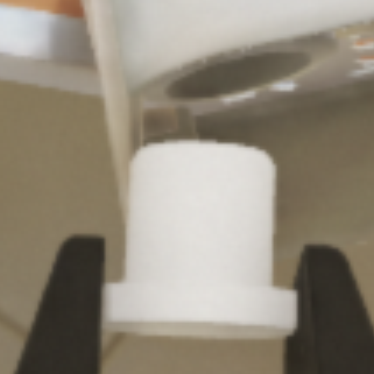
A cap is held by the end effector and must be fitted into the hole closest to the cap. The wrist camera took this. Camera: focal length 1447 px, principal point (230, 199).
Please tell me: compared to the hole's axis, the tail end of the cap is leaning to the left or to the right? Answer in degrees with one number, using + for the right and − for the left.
-15
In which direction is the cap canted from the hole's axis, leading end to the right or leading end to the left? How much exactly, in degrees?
15° right
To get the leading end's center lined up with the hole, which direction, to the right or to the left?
Right
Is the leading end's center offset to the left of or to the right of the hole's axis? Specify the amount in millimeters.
4.7 mm left
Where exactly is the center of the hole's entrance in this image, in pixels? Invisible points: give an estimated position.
(238, 74)
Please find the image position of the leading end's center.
(203, 154)
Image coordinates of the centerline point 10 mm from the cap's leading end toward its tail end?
(199, 264)
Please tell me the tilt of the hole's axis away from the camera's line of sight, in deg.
78
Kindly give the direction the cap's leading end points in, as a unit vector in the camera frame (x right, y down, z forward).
[0.04, -0.99, 0.15]
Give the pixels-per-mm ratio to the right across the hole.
11.0
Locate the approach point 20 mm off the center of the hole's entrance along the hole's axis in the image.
(288, 288)
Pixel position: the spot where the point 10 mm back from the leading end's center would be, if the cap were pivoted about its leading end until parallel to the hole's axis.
(227, 261)
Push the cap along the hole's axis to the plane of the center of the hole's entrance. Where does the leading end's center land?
(187, 85)
